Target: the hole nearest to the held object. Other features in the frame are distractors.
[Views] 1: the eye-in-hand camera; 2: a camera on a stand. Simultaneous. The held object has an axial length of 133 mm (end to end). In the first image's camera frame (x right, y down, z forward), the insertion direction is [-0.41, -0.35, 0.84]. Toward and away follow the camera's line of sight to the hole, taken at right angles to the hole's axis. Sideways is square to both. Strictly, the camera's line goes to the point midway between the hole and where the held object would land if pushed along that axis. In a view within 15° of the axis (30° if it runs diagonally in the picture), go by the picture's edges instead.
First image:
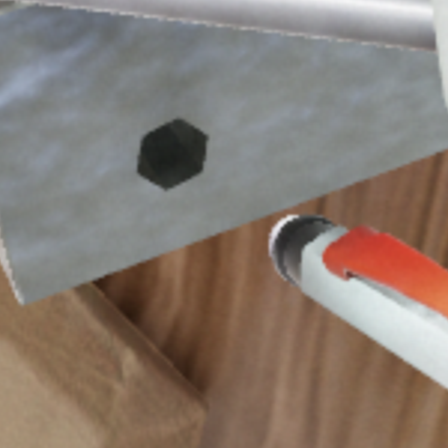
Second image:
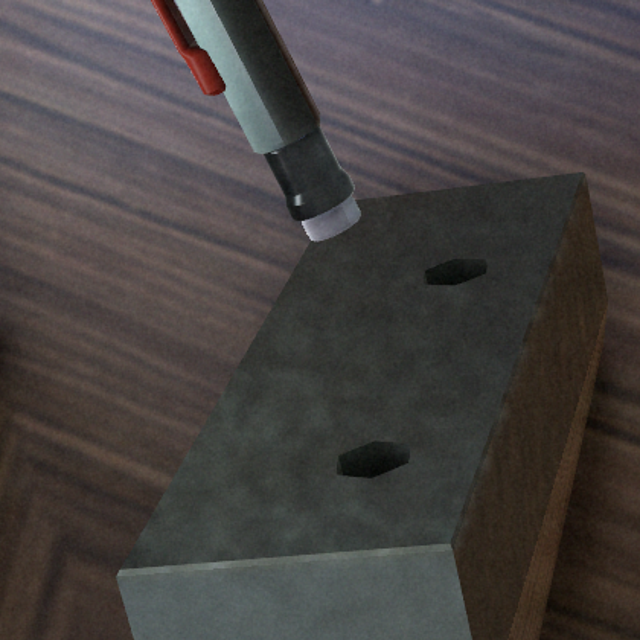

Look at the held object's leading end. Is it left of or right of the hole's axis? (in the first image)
Right
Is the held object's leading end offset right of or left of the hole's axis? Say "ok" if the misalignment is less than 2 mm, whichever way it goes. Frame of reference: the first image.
Right
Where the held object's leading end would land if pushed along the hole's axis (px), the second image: (384, 436)
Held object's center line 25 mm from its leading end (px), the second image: (233, 28)
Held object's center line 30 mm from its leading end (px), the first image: (408, 311)
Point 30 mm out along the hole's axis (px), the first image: (259, 277)
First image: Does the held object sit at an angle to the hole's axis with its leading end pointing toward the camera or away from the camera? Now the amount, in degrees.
Away, 14.1°
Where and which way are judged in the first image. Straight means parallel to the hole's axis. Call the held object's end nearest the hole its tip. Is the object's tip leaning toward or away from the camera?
It's leaning away from the camera.
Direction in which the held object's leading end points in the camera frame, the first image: [-0.40, -0.07, 0.91]
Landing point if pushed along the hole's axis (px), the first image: (216, 140)
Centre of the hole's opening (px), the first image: (172, 154)
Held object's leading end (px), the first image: (294, 242)
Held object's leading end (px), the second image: (337, 229)
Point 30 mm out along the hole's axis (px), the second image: (317, 216)
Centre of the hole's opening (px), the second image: (373, 459)
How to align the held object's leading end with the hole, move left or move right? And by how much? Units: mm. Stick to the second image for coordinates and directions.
Left, 1.8 mm
